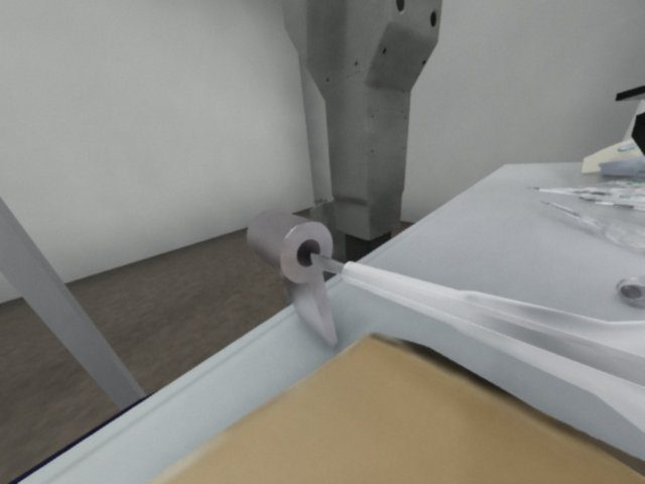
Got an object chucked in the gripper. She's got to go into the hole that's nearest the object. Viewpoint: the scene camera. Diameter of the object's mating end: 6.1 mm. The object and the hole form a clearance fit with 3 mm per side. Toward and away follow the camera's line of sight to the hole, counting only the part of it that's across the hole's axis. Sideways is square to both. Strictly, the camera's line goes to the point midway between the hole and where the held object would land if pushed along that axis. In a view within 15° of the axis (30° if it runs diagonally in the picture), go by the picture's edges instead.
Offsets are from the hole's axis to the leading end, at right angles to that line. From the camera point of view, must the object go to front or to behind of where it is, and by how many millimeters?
To behind, 9 mm

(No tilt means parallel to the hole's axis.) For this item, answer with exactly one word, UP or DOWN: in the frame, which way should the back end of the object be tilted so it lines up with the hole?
DOWN
